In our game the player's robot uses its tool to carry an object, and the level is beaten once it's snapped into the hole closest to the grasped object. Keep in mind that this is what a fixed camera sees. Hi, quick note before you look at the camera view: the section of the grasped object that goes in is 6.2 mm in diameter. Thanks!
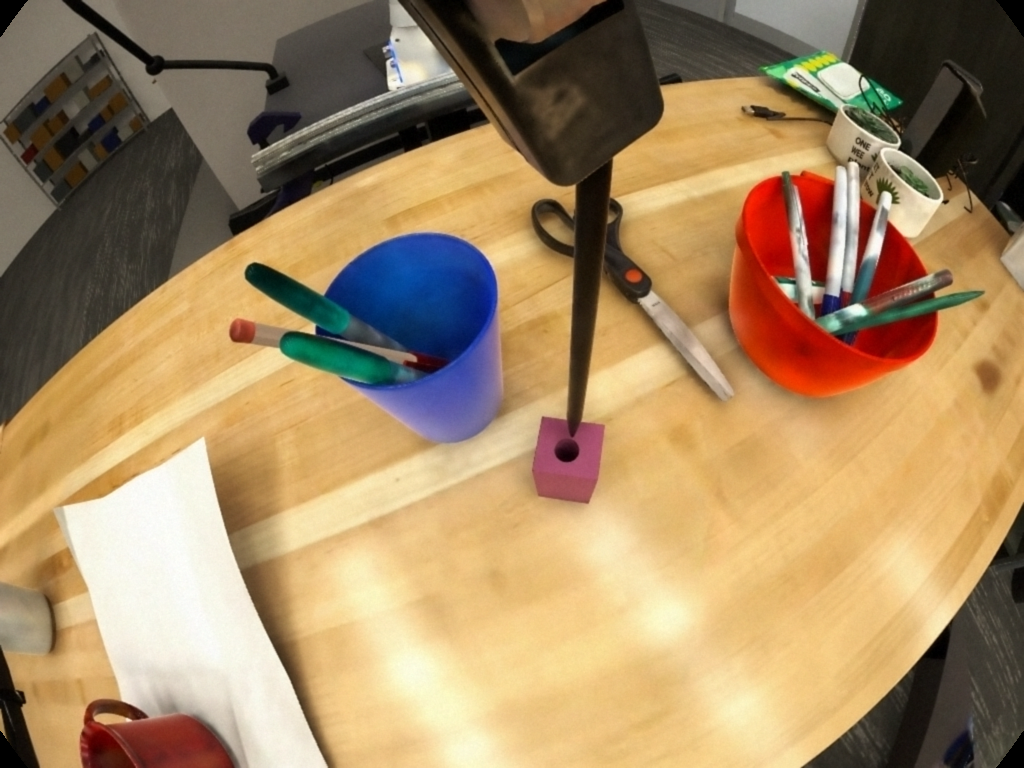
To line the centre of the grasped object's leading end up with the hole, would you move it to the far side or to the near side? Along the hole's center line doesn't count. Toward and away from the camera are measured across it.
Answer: near side
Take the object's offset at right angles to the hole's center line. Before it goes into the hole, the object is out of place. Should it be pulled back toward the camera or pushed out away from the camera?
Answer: Pulled back
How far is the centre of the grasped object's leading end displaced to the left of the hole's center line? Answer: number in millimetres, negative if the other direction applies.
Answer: -1.8
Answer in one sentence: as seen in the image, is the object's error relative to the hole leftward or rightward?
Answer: Its error is rightward.
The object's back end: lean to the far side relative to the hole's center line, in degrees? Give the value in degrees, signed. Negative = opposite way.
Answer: +1.4
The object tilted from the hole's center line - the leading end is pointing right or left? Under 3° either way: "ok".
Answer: ok
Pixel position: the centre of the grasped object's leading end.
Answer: [572, 435]
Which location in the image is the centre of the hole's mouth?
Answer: [566, 450]
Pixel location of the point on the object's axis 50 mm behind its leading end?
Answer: [578, 380]
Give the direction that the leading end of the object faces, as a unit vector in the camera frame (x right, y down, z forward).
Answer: [0.09, 0.45, 0.89]
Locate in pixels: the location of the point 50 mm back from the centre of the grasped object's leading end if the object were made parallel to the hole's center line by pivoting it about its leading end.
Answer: [576, 384]
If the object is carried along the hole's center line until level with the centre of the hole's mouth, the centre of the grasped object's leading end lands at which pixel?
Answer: [572, 436]
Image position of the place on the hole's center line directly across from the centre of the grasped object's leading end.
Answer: [566, 450]
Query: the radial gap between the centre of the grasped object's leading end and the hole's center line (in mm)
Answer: 6.6 mm
